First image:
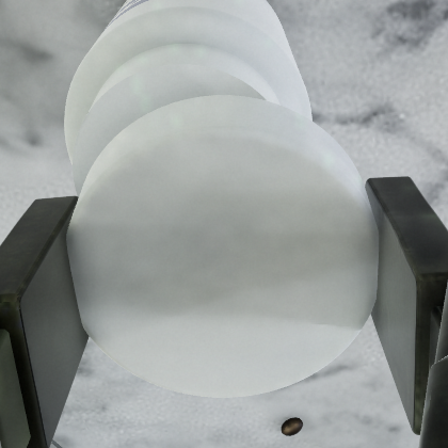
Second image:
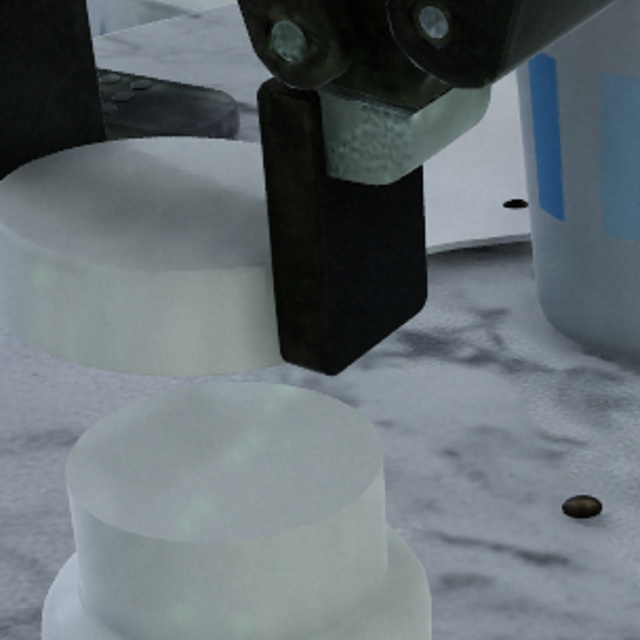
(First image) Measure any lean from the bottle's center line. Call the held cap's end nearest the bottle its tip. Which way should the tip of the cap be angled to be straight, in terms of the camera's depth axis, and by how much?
Away from the camera, 4°
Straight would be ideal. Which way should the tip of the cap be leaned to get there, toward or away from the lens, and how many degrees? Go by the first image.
Away from the lens, 4°
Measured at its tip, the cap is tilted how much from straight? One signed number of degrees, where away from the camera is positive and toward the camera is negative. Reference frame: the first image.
-4°
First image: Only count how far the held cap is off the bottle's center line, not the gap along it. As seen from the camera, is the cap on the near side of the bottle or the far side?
far
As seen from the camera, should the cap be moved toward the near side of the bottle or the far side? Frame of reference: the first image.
near
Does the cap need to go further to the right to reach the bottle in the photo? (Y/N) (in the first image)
N
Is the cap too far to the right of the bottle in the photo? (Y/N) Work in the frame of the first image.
Y
